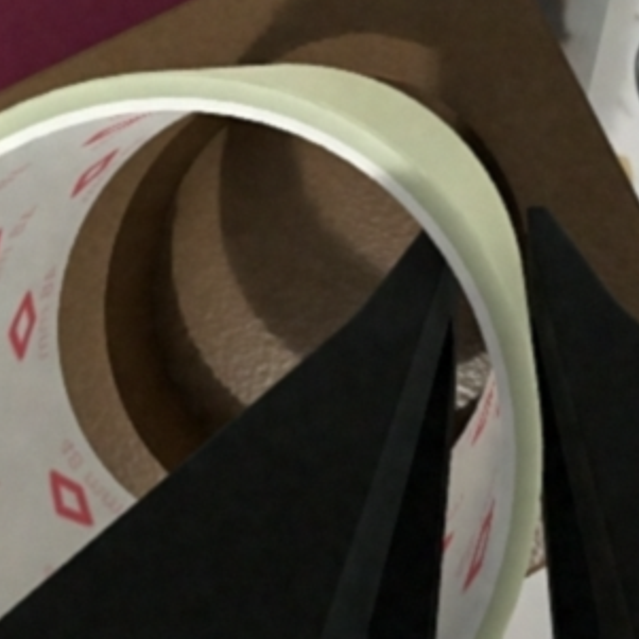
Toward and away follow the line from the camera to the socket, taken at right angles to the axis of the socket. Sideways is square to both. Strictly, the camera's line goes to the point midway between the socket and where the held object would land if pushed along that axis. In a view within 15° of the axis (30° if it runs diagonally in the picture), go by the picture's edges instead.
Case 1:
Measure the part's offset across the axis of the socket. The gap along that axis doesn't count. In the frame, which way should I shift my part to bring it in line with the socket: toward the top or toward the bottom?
top
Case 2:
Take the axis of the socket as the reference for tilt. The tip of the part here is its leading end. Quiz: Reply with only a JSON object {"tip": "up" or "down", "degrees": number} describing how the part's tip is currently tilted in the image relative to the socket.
{"tip": "up", "degrees": 9}
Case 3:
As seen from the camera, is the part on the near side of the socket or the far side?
near
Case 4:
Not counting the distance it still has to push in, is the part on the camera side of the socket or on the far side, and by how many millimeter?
On the camera side, 1.6 mm.
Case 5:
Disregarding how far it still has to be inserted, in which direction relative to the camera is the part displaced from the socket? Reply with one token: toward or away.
toward
